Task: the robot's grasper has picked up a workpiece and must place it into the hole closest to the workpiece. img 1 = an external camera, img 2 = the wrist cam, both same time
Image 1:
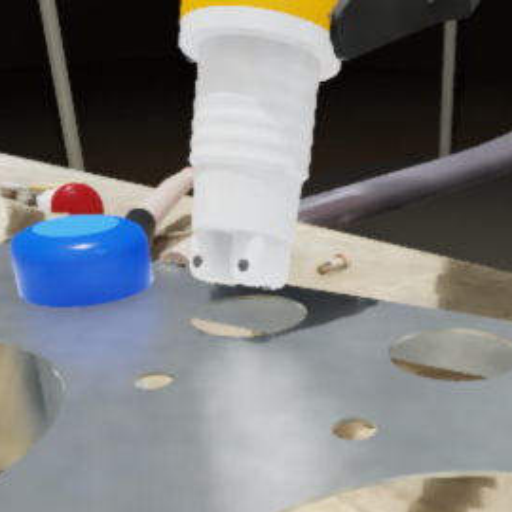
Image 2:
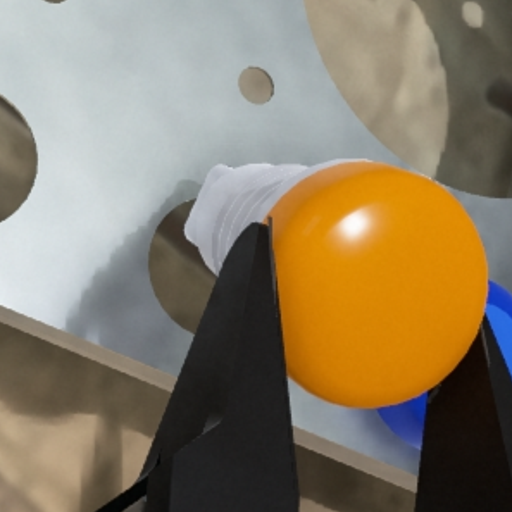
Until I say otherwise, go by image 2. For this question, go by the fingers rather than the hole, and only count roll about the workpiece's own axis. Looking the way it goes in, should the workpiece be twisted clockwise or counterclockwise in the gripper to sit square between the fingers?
It should be twisted counterclockwise in the gripper.

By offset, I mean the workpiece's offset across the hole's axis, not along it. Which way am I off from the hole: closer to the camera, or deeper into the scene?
Deeper into the scene.

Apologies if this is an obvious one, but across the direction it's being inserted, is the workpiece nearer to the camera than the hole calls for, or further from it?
further

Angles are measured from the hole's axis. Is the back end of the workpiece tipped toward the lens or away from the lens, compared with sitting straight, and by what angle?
Toward the lens, 13.9°

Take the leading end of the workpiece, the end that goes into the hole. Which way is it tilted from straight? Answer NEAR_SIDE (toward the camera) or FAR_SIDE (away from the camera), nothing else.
FAR_SIDE

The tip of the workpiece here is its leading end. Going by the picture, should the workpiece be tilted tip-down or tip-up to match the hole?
tip-down

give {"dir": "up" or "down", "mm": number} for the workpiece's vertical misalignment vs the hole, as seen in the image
{"dir": "up", "mm": 6.0}

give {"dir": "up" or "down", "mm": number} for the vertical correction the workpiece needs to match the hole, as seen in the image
{"dir": "down", "mm": 6.0}
